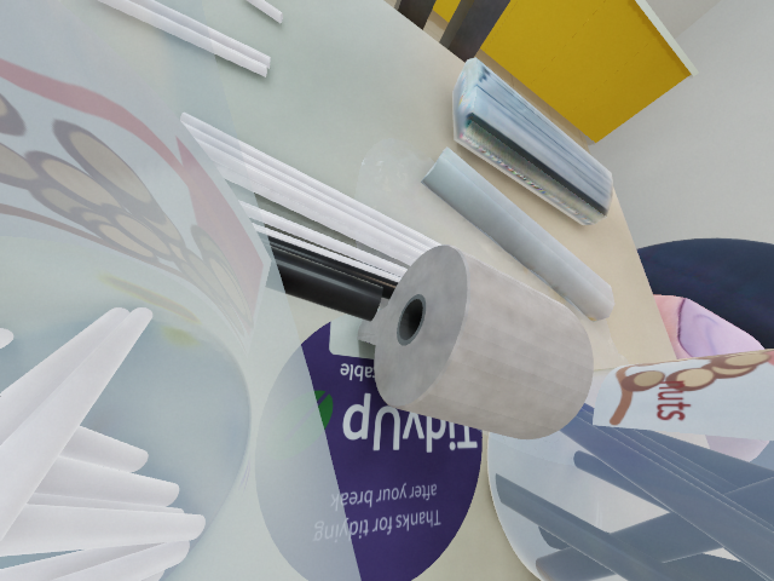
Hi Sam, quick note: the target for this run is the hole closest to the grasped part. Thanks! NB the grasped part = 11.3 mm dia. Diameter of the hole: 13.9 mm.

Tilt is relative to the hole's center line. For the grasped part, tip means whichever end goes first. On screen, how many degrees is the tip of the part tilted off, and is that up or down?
2°, up
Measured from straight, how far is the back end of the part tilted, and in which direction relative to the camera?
6°, away from the camera
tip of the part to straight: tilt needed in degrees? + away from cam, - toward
+6°
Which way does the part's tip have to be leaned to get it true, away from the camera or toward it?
Away
